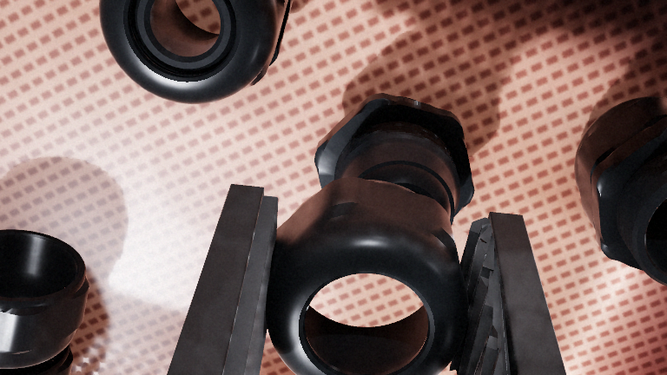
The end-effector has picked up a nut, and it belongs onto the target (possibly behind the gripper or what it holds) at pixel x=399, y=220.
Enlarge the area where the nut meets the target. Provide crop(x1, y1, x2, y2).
crop(240, 105, 510, 375)
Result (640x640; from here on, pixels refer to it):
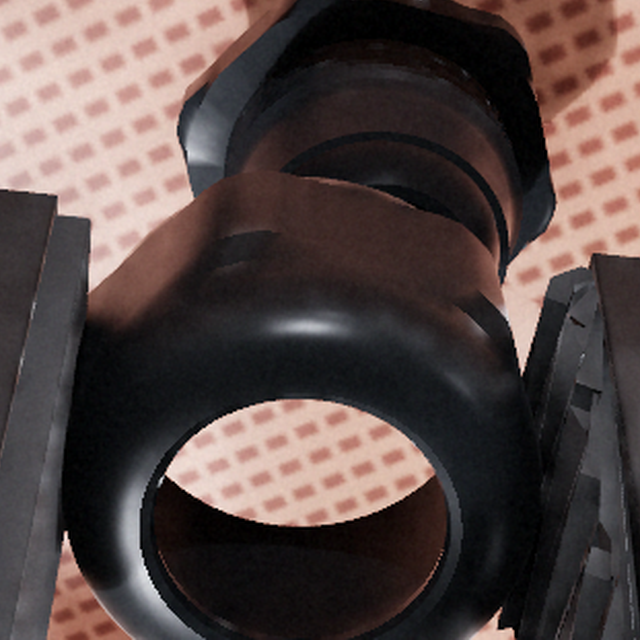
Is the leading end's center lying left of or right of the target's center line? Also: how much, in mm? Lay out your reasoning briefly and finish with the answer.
Leading end at [298, 368], target at [377, 274]
Gap along the axis ≈ 18.4 mm
Pushed straight on, it lands at [298, 274]
Its miss has a component of 79.1 px left
Scale that way ≈ 10.01 px/mm
Offset = 79.1 / 10.01 = 7.9 mm
So: 7.9 mm left
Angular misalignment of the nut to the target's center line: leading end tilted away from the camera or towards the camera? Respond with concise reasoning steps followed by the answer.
If it were straight, the nut would be seen about 31° from end-on
It's seen about 29° from end-on
Its rear end leans 31 - 29 = 2° towards the camera, so its leading end points away from the camera
So: Away
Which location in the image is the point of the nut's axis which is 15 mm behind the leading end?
[299, 455]
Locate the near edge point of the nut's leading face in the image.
[287, 173]
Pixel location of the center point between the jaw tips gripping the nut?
[305, 359]
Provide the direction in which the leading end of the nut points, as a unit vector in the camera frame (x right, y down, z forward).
[0.04, -0.39, 0.92]
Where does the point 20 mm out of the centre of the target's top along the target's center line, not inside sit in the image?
[387, 378]
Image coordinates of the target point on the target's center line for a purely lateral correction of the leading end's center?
[386, 368]
